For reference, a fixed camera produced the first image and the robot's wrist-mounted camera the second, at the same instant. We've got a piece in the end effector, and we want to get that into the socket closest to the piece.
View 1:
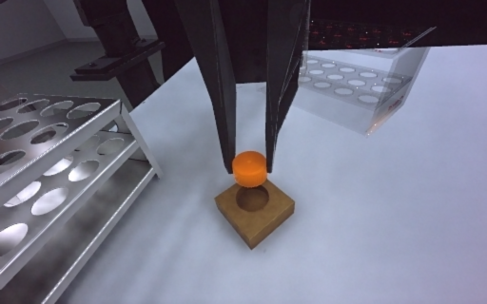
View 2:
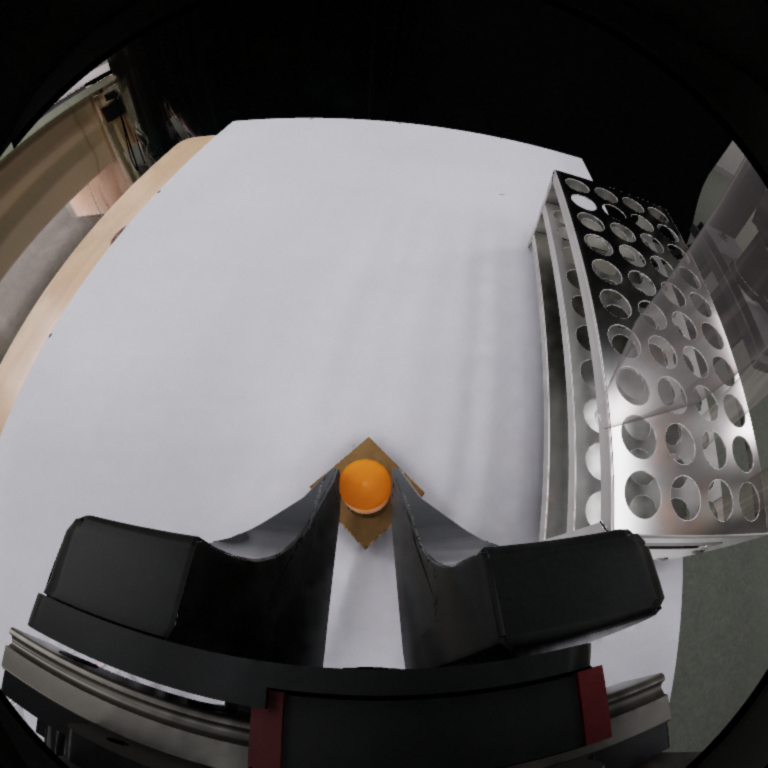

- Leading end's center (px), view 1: (250, 174)
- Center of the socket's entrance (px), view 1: (252, 196)
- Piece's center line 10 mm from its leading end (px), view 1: (249, 162)
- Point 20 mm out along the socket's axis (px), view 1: (249, 177)
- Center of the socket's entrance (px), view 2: (368, 494)
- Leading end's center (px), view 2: (365, 489)
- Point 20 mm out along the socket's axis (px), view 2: (367, 484)
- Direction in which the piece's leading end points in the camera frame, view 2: [-0.01, 0.47, 0.88]
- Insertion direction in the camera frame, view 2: [-0.03, 0.49, 0.87]
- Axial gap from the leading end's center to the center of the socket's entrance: 21 mm
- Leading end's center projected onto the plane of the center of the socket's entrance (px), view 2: (366, 499)
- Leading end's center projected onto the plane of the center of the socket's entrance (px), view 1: (253, 194)
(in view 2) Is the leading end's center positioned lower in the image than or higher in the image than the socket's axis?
Lower
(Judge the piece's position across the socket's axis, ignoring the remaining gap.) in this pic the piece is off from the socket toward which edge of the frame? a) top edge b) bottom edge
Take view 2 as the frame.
b
